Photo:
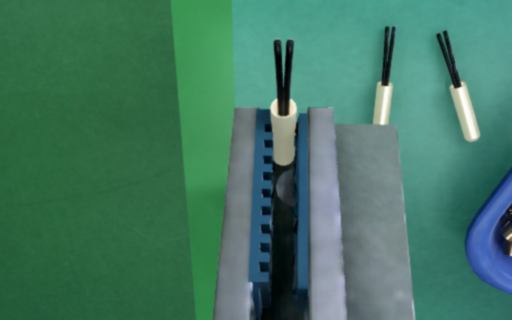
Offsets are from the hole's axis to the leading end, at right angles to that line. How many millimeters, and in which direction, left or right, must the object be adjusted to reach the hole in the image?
3.8 mm, right
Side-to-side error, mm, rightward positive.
-3.8 mm
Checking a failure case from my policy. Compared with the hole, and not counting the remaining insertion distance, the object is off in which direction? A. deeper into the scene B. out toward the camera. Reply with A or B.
A
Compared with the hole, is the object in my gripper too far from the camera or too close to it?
It's too far from the camera.
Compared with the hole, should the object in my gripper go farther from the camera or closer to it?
It should go closer to the camera.
